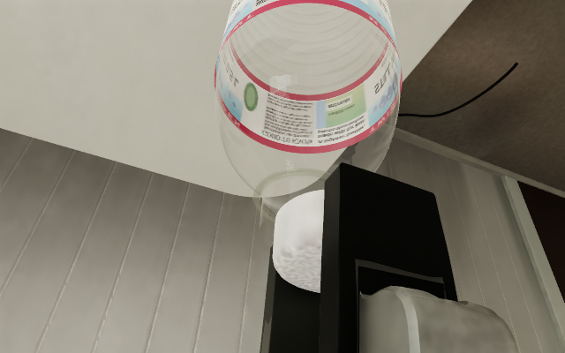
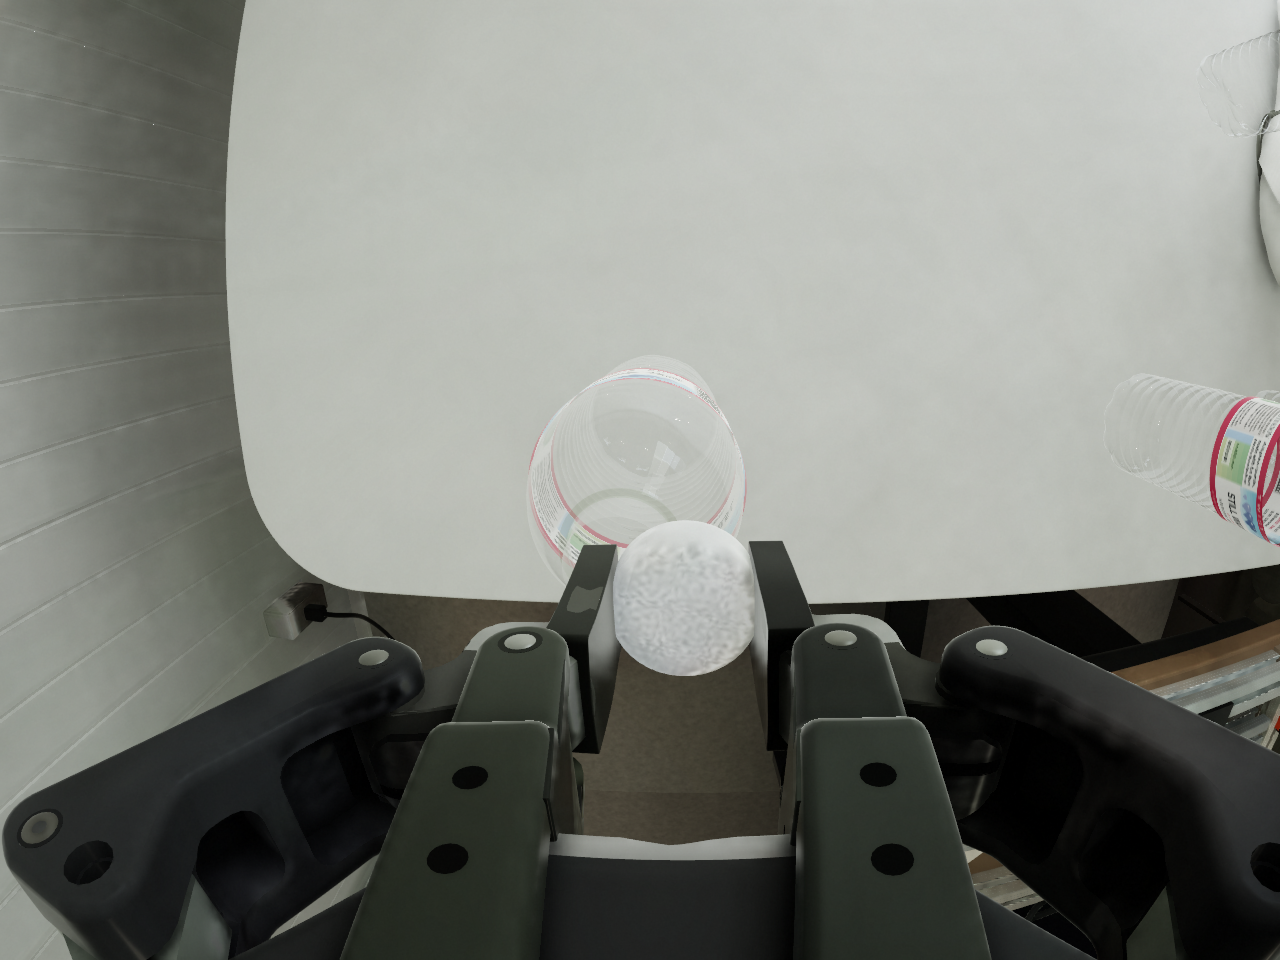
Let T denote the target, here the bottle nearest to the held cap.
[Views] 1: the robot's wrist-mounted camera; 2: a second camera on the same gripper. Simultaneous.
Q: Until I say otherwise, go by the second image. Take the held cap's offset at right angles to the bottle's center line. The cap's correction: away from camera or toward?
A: Toward the camera.

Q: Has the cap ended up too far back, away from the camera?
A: Yes

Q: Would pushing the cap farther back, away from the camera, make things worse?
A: Yes

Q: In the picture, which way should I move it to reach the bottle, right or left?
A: left
